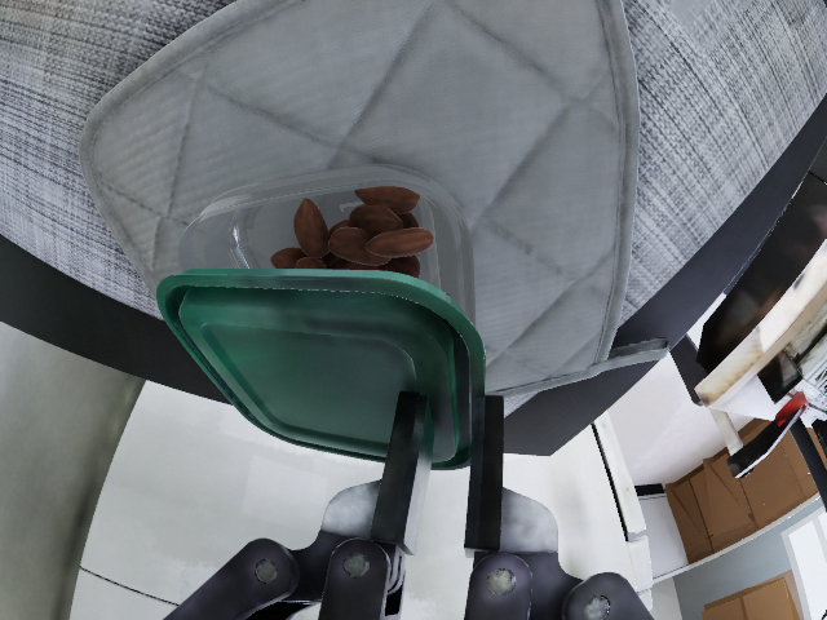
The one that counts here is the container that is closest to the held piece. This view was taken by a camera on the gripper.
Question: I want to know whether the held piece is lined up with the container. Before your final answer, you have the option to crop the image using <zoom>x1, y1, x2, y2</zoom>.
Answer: <zoom>110, 90, 590, 570</zoom>
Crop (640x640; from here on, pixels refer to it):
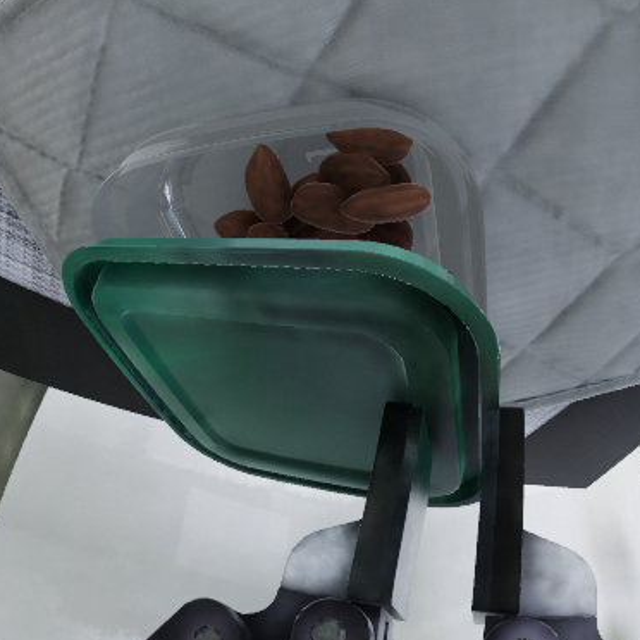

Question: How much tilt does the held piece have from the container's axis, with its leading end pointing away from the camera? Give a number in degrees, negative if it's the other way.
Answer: -8.1

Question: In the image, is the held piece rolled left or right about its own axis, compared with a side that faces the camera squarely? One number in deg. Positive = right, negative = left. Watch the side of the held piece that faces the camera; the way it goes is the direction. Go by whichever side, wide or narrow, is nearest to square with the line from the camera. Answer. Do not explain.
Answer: -29.3

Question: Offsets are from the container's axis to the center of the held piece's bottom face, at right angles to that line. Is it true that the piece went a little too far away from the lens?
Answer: Yes

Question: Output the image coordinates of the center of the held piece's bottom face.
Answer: (289, 387)

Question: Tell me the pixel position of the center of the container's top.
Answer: (299, 315)

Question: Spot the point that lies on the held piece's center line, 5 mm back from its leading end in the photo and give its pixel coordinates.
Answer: (282, 406)

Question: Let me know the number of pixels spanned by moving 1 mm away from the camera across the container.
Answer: 3.1

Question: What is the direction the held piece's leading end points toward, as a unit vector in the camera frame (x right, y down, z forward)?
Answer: [0.20, -0.71, 0.68]

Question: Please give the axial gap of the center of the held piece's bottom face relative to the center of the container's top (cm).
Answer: 1.43

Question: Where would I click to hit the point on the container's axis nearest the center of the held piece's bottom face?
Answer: (291, 363)

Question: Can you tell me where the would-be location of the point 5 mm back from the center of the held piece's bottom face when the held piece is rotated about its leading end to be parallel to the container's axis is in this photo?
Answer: (287, 405)

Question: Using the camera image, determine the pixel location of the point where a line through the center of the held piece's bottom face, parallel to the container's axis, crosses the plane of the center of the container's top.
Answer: (297, 340)

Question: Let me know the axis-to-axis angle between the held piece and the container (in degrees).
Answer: 14.3
